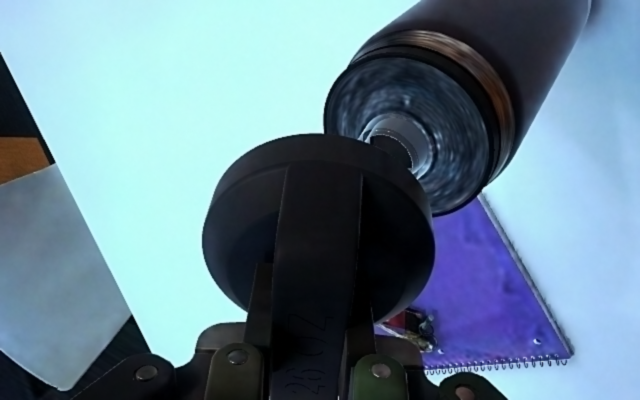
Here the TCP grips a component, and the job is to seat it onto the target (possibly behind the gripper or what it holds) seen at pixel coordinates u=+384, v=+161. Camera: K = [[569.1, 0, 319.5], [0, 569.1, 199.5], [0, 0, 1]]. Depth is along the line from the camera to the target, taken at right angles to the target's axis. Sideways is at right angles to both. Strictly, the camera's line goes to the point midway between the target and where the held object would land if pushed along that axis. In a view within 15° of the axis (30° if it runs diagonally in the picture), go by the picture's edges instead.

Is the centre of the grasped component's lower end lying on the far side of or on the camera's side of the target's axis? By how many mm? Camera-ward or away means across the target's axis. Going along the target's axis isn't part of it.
far side, 2.8 mm

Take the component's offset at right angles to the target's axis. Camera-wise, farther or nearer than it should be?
Farther

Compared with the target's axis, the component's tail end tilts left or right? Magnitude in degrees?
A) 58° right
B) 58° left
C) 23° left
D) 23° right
D

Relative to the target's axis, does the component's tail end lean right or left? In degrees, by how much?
right, 23°

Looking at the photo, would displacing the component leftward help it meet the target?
No

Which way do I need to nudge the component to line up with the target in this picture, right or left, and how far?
Right, 1.7 mm
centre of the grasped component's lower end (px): (320, 227)
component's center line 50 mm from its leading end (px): (308, 346)
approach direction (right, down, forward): [0.49, -0.51, 0.71]
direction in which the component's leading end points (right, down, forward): [0.07, -0.62, 0.78]
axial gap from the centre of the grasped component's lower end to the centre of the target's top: 47.5 mm
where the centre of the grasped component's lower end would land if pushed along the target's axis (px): (378, 162)
